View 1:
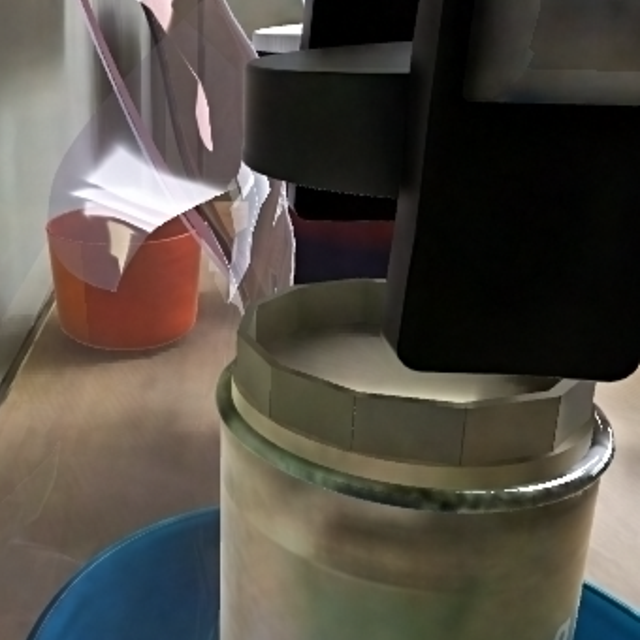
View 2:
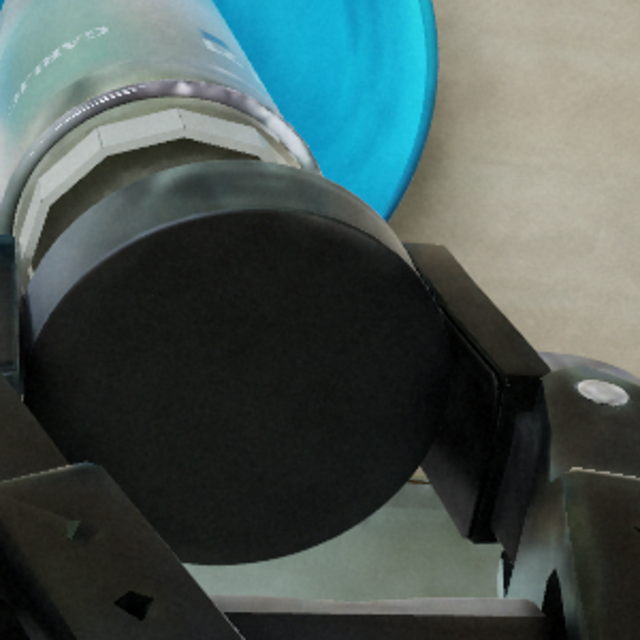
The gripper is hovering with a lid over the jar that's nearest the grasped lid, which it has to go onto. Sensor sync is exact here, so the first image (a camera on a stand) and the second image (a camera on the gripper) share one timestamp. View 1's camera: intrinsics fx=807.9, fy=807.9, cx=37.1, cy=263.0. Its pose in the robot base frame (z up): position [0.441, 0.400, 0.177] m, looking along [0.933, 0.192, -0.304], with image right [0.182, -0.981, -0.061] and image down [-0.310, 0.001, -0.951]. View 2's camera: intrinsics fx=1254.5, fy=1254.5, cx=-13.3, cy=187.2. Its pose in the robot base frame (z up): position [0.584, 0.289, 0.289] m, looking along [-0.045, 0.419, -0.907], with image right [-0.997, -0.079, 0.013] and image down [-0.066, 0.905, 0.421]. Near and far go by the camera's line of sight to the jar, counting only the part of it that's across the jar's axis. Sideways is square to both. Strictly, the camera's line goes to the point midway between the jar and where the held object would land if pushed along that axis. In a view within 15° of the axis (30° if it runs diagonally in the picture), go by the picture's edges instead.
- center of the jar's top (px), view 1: [402, 330]
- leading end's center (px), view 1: [449, 154]
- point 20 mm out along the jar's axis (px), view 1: [414, 186]
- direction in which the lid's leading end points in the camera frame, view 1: [0.07, 0.95, 0.30]
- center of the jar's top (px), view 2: [173, 271]
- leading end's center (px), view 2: [217, 342]
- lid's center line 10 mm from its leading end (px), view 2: [232, 389]
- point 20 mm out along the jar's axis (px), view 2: [196, 346]
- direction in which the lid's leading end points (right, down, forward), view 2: [-0.01, -0.43, 0.90]
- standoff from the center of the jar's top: 24.3 mm
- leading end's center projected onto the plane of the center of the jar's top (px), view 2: [186, 251]
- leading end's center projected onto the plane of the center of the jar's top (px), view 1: [432, 335]

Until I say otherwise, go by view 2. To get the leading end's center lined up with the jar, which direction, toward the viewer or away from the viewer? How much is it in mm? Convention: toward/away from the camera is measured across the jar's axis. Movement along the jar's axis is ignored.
2.5 mm away

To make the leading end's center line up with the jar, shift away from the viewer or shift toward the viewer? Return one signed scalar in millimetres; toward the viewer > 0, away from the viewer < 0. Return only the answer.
-2.5

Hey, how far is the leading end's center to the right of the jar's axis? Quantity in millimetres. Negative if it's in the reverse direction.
2.6

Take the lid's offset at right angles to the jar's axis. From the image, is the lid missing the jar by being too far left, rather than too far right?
No

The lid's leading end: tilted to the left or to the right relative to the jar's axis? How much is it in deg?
0°

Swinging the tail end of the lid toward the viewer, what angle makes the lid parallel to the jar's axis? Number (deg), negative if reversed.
0

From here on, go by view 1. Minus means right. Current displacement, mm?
-3.6 mm

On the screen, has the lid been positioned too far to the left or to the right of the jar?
It has been positioned too far to the right.
